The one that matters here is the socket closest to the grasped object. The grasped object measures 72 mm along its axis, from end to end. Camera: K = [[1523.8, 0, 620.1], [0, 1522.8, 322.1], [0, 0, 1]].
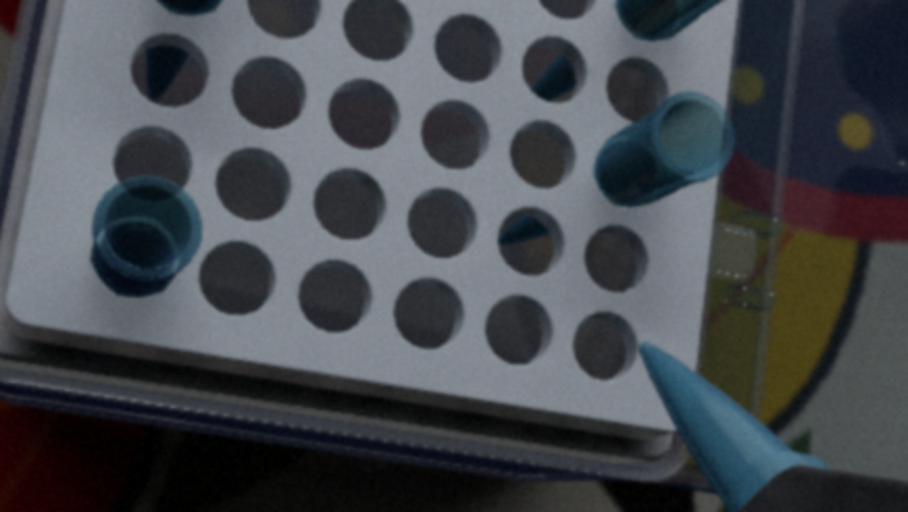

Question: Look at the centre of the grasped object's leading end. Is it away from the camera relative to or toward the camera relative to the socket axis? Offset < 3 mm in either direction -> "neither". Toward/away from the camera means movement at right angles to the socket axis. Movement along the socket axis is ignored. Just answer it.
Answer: neither
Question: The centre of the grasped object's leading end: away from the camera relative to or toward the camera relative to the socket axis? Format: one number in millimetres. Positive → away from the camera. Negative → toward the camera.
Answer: -1
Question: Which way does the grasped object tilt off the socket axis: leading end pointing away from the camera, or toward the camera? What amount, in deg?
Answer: Away, 15.5°
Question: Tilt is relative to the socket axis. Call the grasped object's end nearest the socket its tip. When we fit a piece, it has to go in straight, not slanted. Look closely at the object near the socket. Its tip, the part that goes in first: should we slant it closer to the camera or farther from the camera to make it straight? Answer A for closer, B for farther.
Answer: A
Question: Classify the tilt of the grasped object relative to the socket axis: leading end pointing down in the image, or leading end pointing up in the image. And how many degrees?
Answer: Up, 15.9°
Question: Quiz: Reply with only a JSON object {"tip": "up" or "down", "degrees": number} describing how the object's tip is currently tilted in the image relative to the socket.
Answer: {"tip": "up", "degrees": 15.9}
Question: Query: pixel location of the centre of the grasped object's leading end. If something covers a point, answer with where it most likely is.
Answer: (645, 348)
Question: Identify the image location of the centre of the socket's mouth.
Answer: (605, 346)
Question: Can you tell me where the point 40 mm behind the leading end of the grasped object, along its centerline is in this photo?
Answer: (741, 458)
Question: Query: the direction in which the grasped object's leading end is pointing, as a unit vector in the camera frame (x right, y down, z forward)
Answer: [-0.18, -0.21, 0.96]
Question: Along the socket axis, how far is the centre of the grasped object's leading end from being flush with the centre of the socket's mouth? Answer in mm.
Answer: 13 mm
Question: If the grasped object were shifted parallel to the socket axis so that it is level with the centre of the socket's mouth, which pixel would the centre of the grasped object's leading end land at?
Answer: (605, 360)
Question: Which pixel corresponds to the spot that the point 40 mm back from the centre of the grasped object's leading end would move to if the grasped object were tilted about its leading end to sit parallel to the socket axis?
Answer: (822, 295)
